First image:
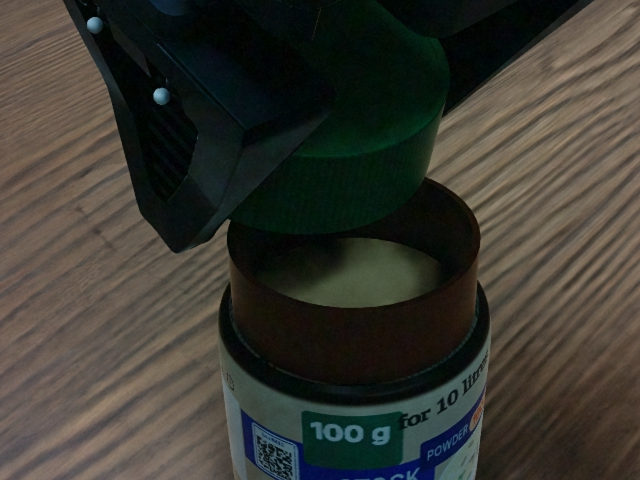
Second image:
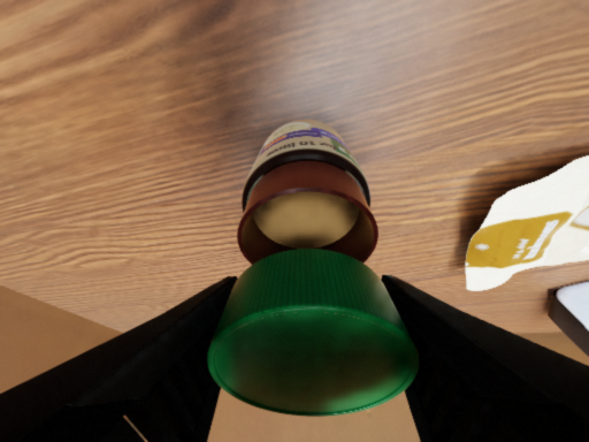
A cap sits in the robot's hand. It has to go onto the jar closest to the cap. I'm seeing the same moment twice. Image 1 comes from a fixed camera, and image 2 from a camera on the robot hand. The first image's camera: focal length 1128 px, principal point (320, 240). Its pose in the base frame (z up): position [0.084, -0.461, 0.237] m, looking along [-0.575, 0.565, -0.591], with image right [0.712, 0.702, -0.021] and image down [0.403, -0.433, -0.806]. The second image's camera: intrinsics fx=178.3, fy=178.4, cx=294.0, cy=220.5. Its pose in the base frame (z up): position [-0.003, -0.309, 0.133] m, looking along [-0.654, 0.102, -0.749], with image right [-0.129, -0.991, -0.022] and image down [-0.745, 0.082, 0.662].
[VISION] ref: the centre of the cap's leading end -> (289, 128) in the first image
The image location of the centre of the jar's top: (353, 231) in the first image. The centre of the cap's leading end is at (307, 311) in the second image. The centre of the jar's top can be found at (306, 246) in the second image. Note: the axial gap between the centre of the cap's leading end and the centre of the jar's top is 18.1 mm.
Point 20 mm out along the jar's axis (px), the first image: (353, 159)
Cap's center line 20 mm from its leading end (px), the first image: (300, 62)
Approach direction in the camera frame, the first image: [0.02, 0.81, 0.59]
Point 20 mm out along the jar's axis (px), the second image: (308, 291)
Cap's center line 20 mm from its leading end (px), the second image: (309, 365)
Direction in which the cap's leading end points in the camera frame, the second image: [0.03, -0.45, 0.89]
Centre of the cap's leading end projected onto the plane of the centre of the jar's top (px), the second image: (306, 275)
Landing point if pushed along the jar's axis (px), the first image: (292, 192)

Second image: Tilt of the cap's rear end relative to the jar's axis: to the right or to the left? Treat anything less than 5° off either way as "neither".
neither

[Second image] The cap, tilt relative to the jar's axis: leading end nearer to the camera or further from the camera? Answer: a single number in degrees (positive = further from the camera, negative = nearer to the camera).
15

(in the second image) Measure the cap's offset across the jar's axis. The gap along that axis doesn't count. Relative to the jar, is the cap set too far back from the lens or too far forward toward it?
Too far back from the lens, 22 mm.

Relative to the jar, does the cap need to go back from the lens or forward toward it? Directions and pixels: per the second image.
Forward toward the lens, 22 mm.

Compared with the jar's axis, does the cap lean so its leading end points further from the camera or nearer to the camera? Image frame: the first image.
Further

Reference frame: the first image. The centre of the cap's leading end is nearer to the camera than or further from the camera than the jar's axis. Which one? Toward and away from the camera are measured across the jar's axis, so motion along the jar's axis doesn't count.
Further

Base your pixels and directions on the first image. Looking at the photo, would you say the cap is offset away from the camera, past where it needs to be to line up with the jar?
Yes
